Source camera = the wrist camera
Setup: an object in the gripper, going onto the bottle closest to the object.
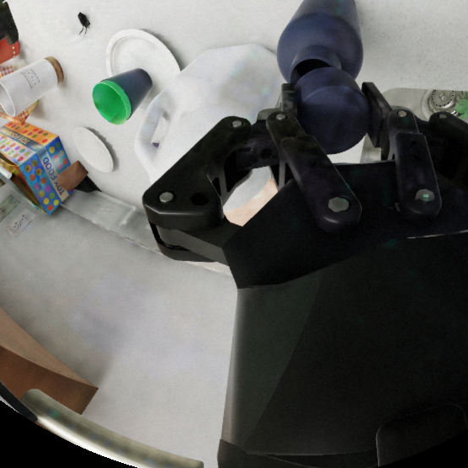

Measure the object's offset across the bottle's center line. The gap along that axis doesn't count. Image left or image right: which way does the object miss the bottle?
Image right
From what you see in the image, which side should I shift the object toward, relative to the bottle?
The left
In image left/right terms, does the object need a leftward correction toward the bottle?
Yes
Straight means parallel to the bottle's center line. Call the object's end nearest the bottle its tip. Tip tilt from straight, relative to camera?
6° away from the camera.
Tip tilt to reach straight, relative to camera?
6° toward the camera.
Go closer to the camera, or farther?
Farther.
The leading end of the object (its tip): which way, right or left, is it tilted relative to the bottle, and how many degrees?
Left, 12°
